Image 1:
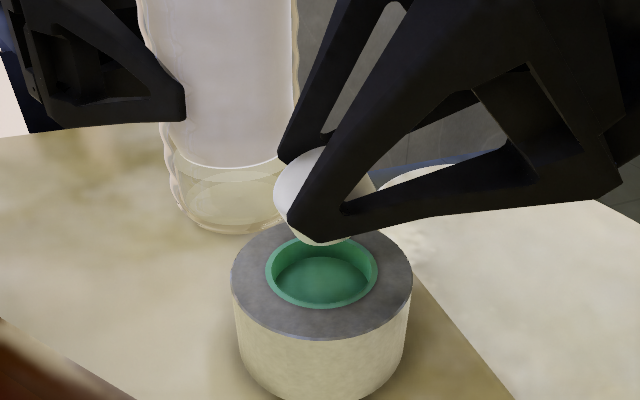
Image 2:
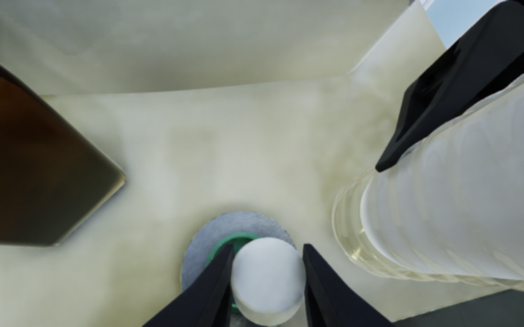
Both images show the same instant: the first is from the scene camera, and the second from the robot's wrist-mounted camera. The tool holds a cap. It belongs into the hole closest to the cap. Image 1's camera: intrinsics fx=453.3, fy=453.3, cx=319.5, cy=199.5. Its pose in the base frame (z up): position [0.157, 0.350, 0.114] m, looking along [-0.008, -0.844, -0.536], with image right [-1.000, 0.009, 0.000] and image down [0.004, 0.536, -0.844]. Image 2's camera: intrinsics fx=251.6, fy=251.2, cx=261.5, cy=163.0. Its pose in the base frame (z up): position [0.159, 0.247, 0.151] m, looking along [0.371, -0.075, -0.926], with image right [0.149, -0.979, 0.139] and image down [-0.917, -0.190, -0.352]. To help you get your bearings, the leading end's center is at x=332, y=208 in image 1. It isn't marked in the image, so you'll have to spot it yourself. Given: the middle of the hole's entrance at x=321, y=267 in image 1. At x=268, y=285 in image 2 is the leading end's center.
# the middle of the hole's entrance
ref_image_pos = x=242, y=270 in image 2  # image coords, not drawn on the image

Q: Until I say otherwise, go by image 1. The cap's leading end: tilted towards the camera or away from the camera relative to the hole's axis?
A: Away
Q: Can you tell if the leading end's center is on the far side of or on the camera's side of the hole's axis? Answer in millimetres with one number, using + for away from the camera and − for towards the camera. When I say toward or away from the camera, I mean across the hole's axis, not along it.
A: +10.9
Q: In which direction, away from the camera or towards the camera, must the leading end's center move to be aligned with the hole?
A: Towards
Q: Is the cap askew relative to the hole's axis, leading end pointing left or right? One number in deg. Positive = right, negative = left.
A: +23
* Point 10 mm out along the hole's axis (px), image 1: x=321, y=243
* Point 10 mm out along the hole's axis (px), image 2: x=244, y=271
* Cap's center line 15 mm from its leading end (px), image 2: x=267, y=270
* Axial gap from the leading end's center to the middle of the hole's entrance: 16.3 mm
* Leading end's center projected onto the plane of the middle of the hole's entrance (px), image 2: x=262, y=282
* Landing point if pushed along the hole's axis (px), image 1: x=332, y=246
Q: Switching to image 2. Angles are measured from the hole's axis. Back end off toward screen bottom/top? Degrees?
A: Toward screen top, 25°
